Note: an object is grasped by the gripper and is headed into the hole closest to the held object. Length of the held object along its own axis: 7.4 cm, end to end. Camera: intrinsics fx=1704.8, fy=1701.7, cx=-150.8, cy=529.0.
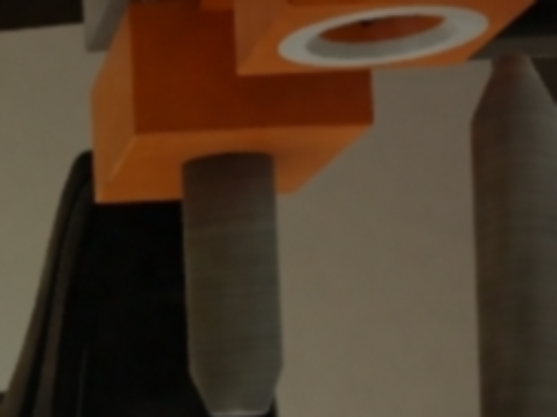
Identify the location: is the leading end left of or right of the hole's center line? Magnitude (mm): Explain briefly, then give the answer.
Leading end at [511, 57], hole at [381, 37]
Gap along the axis ≈ 2.9 mm
Pushed straight in, it lands at [510, 17]
Its miss has a component of 129.9 px right
Scale that way ≈ 14.51 px/mm
Offset = 129.9 / 14.51 = 9.0 mm
So: 9.0 mm right
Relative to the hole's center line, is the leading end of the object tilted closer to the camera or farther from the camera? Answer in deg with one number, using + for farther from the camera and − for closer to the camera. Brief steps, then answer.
If it were straight, the object would be seen about 76° from end-on
It's seen about 62° from end-on
Its tail end leans 76 - 62 = 14° closer to the camera, so its leading end points farther from the camera
So: 14
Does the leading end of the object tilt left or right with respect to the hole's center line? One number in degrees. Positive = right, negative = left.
1
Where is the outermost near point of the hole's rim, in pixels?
[378, 18]
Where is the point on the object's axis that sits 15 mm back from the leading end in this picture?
[519, 249]
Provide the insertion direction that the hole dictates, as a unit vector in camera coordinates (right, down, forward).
[-0.04, -1.00, 0.01]
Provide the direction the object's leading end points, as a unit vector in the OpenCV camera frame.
[0.05, -0.97, 0.23]
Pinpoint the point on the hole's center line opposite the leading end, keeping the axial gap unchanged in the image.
[383, 76]
